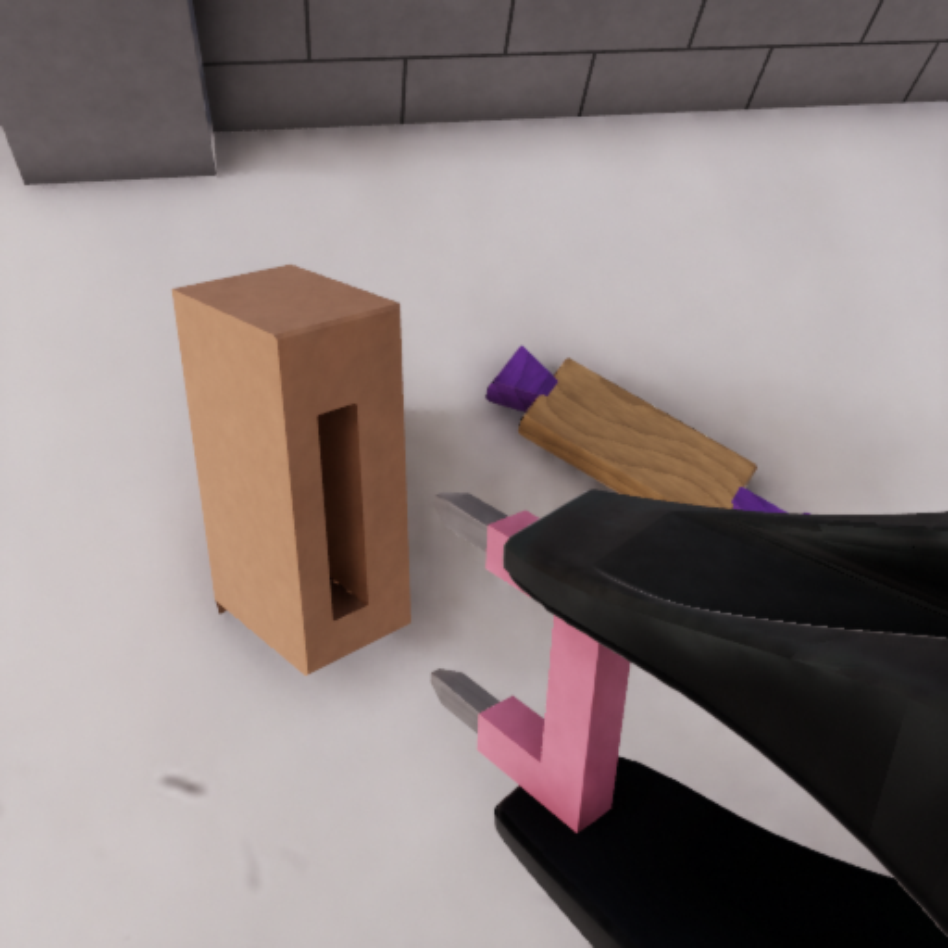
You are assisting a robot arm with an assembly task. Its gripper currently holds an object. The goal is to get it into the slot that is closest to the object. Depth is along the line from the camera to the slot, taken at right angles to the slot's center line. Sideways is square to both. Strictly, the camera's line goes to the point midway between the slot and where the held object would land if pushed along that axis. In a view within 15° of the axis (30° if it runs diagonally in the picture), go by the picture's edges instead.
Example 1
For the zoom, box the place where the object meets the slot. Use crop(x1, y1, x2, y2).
crop(210, 290, 700, 780)
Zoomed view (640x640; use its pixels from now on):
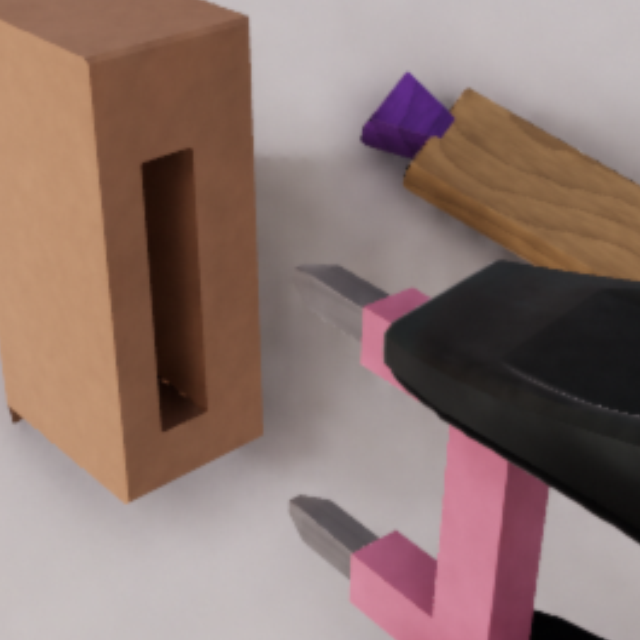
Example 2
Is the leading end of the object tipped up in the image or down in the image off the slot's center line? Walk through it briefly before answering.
Leading end at (296, 393)
30 mm back along its center line: (457, 506)
If it were straight, that would be at (461, 499)
The difference has a component of 8.5 px down in the image
At about 8.63 px/mm, that's 8.5 / 8.63 = 1.0 mm
Its back end leans asin(1.0 / 30) = 2° that way, so its leading end points up in the image
So: Up
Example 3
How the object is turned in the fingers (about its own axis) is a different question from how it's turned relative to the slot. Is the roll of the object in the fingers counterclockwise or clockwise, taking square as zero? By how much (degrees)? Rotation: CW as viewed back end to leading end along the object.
Clockwise, 3°
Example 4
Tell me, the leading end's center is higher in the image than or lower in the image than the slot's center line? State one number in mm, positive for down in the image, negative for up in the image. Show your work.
Leading end at (296, 393), slot at (176, 295)
Gap along the axis ≈ 29.0 mm
Pushed straight in, it lands at (169, 311)
Its miss has a component of 17.2 px down in the image
Scale that way ≈ 6.86 px/mm
Offset = 17.2 / 6.86 = 2.5 mm
So: 2.5
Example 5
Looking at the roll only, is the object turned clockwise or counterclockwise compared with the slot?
Clockwise
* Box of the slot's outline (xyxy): [140, 146, 207, 433]
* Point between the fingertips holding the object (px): (447, 494)
